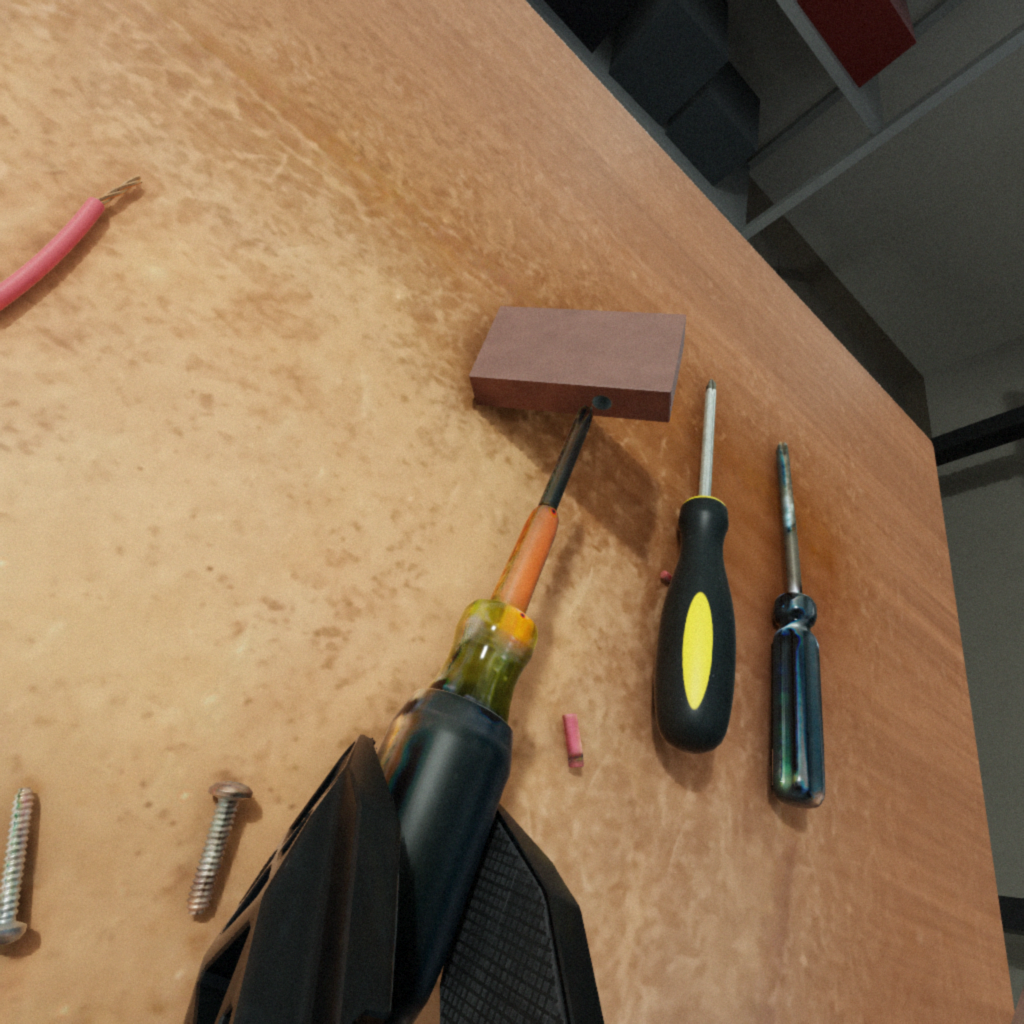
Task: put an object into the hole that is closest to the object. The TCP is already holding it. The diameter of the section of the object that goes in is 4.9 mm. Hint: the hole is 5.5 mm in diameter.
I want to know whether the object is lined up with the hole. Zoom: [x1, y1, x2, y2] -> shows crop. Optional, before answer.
[500, 360, 650, 510]
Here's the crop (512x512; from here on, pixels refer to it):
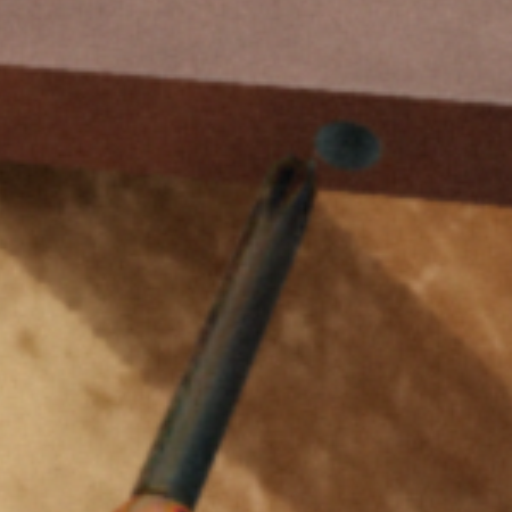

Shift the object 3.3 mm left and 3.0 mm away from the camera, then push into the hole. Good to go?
No. That move goes the wrong way. Swing the object's back end 5° right, pivoting on its leading end. Shift the object 3.3 mm right and 3.0 mm away from the camera. Then slide it straight in.

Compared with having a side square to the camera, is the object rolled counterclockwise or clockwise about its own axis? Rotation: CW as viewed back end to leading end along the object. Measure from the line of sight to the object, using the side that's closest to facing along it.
Counterclockwise

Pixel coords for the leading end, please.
(301, 164)

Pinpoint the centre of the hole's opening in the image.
(347, 146)

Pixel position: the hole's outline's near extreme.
(354, 123)

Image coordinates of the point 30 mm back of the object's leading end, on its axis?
(186, 438)

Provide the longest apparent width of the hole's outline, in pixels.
65 px

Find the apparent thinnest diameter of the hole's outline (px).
45 px

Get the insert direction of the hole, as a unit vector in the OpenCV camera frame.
[0.27, -0.79, 0.54]

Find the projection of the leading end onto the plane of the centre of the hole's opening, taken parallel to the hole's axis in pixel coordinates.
(317, 111)

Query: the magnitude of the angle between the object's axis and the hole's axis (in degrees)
5°
